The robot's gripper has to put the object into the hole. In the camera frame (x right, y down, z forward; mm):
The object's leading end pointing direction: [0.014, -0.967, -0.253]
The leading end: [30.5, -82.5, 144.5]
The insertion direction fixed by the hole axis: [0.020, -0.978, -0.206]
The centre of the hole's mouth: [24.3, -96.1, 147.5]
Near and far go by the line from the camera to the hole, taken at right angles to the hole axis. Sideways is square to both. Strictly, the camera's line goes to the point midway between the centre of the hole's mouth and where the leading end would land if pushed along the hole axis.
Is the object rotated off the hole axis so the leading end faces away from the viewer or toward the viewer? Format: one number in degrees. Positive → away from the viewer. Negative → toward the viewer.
-3
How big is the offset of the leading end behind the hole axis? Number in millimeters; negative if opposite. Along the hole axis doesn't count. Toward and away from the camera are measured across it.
-4.7
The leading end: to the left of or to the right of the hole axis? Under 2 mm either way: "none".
right
